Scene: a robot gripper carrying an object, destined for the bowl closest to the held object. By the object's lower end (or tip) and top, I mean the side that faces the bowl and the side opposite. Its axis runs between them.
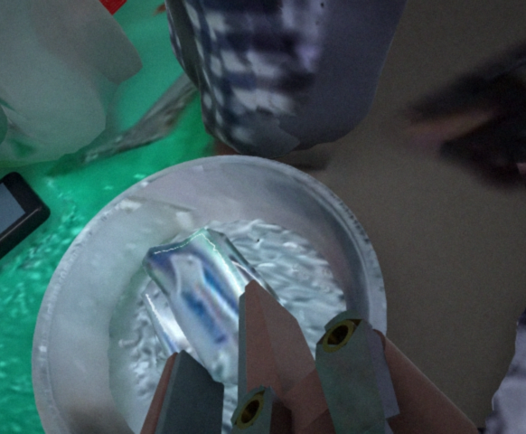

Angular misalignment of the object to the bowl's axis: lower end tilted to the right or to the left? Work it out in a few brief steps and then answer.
Lower end at (215,309)
10 mm back along its center line: (199,305)
If it were straight, that would be at (206,299)
The difference has a component of 7.0 px to the left
At about 2.84 px/mm, that's 7.0 / 2.84 = 2.5 mm
Its top leans asin(2.5 / 10) = 14° that way, so its lower end points to the right
So: right
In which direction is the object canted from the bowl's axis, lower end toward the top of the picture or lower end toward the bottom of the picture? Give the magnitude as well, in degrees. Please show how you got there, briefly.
Lower end at (215,309)
10 mm back along its center line: (199,305)
If it were straight, that would be at (206,299)
The difference has a component of 4.6 px toward the bottom of the picture
At about 2.84 px/mm, that's 4.6 / 2.84 = 1.6 mm
Its top leans asin(1.6 / 10) = 9° that way, so its lower end points toward the top of the picture
So: 9° up
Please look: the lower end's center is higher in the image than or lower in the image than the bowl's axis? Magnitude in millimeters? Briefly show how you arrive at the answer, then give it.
Lower end at (215,309), bowl at (195,297)
Gap along the axis ≈ 13.1 mm
Pushed straight in, it lands at (225,321)
Its miss has a component of 25.8 px toward the bottom of the picture
Scale that way ≈ 2.46 px/mm
Offset = 25.8 / 2.46 = 10.5 mm
So: 10.5 mm lower
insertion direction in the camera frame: [0.24, 0.52, 0.82]
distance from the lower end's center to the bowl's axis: 16.3 mm
